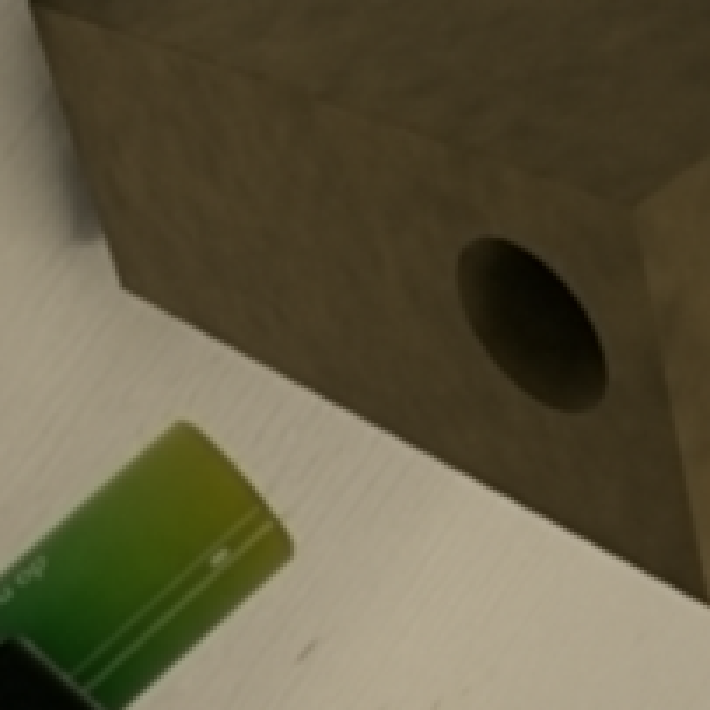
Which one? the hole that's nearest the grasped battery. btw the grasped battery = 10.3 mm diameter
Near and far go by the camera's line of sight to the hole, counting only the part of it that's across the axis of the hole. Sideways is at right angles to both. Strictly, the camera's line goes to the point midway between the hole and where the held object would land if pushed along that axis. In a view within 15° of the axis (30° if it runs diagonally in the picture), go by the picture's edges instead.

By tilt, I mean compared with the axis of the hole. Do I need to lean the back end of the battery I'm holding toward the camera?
Yes.

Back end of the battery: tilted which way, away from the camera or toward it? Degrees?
Away from the camera, 17°

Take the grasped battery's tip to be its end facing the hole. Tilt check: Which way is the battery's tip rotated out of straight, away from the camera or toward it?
The tip is rotated 17° toward the camera.

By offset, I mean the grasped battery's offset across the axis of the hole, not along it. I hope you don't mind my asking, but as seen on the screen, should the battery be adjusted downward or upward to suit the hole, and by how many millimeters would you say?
Downward, 2.3 mm

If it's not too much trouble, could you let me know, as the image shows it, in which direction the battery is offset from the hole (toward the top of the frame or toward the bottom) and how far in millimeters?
Toward the top of the frame, 2.3 mm

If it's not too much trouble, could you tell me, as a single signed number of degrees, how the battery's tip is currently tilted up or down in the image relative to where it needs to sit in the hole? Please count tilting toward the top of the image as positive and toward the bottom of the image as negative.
+6°

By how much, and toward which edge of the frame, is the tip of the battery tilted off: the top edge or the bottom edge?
6° toward the top edge

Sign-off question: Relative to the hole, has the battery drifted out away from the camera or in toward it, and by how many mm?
In toward the camera, 5.8 mm
